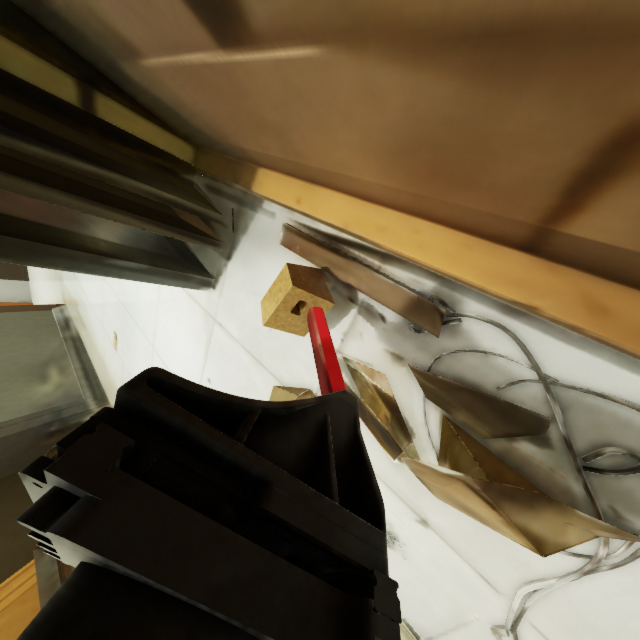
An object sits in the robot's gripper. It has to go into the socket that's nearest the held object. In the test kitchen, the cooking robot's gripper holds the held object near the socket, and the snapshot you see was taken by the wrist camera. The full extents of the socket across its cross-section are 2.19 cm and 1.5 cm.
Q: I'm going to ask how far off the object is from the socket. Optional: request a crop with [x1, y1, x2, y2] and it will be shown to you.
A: [260, 250, 370, 360]
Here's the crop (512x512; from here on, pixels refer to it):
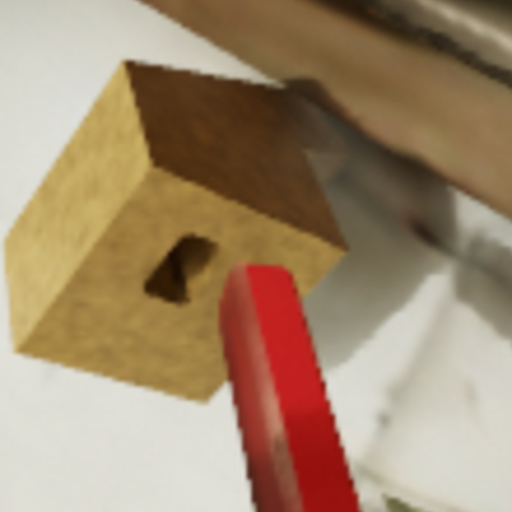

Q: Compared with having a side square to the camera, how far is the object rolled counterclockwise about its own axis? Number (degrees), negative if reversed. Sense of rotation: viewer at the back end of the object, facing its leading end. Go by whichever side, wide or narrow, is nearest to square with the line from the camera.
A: -24

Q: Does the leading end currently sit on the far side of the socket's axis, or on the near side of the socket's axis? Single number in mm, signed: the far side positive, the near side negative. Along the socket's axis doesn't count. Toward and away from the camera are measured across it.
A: -5.2

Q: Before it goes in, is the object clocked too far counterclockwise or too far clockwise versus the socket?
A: counterclockwise

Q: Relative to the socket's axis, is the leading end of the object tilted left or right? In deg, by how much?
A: right, 4°

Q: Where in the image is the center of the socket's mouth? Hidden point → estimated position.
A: (186, 270)

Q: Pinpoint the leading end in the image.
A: (251, 284)

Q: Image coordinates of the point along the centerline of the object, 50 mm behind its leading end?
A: (290, 450)

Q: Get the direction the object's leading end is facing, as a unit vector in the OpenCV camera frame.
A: [-0.17, -0.69, 0.70]

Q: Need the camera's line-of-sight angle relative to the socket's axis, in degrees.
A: 44°

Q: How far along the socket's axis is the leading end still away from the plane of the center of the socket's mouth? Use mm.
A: 16.1 mm

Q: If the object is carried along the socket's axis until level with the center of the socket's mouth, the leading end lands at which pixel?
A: (236, 239)
